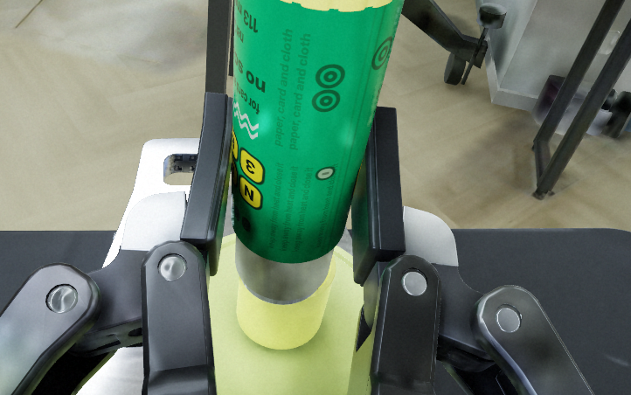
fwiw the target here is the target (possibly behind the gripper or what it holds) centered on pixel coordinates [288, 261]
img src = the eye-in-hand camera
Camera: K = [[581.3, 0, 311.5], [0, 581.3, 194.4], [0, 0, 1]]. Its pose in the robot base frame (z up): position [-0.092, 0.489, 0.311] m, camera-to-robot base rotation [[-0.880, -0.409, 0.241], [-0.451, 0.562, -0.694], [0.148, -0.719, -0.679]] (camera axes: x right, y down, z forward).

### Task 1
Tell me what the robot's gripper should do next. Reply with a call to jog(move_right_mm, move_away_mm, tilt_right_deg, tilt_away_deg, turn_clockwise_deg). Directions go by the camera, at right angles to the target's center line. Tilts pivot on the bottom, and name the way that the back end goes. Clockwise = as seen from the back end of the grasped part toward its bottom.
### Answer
jog(1.9, 13.6, 1, 6, 0)

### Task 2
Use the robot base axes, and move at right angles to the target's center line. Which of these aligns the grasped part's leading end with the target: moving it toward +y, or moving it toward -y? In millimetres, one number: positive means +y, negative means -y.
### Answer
-13.4

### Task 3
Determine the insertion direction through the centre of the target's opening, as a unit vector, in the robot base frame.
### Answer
[0.00, 0.00, -1.00]

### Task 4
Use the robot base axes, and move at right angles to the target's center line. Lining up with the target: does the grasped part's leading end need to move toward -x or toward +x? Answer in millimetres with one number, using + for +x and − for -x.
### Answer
3.1

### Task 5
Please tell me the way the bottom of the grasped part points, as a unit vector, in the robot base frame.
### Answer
[0.02, -0.10, -0.99]

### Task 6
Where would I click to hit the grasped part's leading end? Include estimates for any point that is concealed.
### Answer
(281, 268)

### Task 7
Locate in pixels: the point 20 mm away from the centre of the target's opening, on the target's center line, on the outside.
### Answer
(297, 218)

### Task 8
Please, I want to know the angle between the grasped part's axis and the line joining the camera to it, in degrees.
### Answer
34°

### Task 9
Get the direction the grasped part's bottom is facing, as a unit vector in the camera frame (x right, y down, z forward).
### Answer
[-0.12, 0.65, 0.75]

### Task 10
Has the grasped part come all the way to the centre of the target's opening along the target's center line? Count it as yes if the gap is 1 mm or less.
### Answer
no

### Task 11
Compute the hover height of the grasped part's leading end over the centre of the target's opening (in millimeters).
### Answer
12.3 mm

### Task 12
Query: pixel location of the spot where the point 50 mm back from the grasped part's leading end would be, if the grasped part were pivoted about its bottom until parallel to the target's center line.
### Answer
(305, 132)

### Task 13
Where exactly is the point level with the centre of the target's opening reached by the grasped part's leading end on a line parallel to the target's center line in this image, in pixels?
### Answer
(276, 294)

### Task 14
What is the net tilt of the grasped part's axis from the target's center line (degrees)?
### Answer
6°
